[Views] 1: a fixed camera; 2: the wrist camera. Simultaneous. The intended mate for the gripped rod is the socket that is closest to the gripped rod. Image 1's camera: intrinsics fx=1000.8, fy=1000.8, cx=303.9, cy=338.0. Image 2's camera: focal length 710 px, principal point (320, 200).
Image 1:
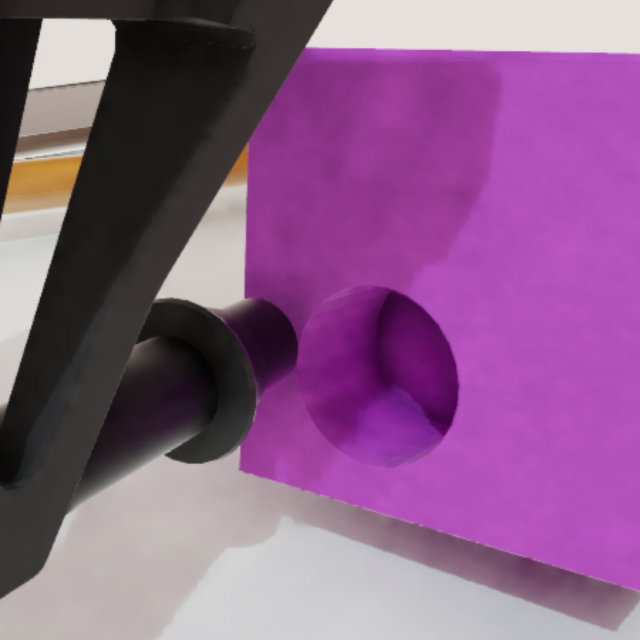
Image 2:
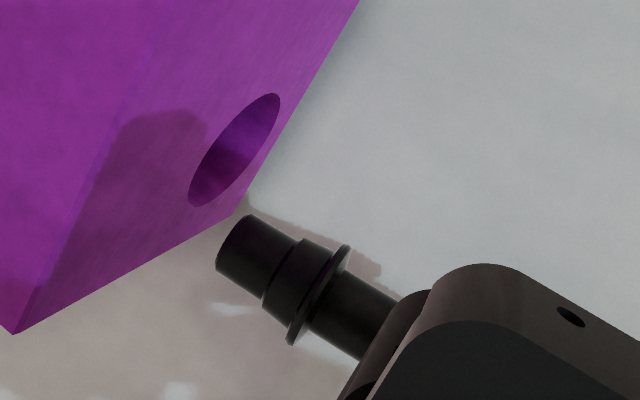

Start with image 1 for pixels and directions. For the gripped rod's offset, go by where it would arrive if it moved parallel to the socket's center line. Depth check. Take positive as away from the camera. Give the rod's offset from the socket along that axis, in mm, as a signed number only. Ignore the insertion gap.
+11.0

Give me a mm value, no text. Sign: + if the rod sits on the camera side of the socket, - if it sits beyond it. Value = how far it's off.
-11.0

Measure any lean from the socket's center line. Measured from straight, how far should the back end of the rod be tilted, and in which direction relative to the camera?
3.3°, away from the camera

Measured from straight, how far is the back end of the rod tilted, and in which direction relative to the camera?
3.3°, toward the camera

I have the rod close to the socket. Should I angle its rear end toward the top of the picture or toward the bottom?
Top

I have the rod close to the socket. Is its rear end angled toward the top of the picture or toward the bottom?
Bottom

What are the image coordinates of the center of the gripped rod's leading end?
(260, 341)

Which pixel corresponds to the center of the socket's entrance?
(373, 377)

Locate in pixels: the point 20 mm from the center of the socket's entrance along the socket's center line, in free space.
(307, 405)

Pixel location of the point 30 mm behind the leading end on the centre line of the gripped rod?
(151, 398)

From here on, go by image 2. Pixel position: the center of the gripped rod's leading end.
(232, 241)

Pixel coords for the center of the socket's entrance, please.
(235, 151)

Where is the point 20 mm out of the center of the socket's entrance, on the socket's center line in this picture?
(305, 205)

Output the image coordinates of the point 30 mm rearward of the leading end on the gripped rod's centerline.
(347, 312)

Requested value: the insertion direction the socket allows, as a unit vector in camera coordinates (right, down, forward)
[-0.78, -0.60, 0.16]

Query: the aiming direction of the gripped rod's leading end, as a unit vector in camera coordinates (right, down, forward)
[-0.85, -0.50, 0.14]

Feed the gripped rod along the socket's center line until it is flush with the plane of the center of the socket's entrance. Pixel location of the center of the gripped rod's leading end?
(192, 209)

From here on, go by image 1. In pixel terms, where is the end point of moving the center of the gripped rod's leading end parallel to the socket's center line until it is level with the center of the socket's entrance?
(299, 328)
